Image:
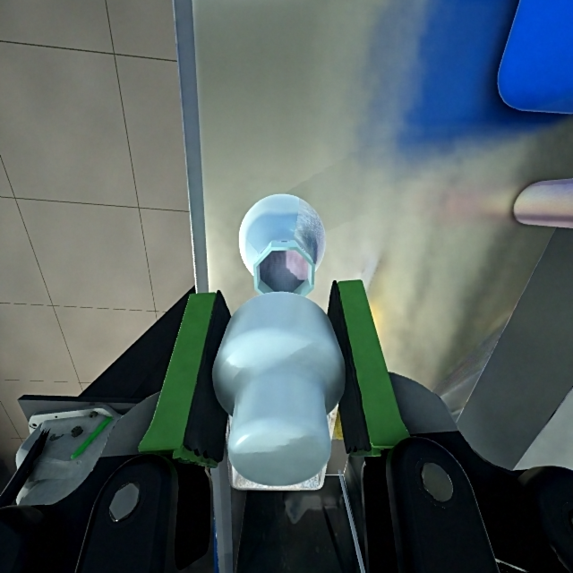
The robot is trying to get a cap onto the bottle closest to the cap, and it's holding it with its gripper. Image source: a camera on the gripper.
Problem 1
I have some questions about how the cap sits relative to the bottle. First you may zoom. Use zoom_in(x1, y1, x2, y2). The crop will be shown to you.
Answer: zoom_in(140, 253, 460, 573)
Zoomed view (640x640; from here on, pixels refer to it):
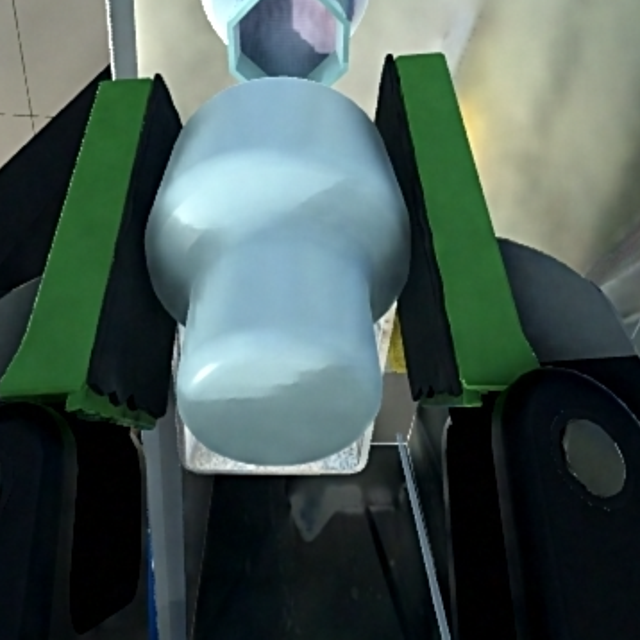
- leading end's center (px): (280, 168)
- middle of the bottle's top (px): (288, 48)
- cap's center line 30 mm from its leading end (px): (280, 347)
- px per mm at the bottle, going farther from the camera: 4.2
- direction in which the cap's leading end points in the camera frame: [-0.03, -0.38, 0.92]
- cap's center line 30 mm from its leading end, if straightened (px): (279, 342)
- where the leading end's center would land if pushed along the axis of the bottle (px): (280, 91)
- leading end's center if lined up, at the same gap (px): (291, 112)
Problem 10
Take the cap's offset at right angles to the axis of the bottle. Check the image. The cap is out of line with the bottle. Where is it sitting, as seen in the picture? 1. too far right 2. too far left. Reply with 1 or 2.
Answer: 2
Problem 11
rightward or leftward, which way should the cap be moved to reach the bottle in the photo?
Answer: rightward
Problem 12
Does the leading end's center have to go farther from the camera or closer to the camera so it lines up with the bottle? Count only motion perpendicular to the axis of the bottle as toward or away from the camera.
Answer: closer
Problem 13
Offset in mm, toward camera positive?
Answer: -10 mm
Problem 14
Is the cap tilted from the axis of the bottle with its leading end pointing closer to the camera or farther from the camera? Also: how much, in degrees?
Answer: closer, 1.2 deg
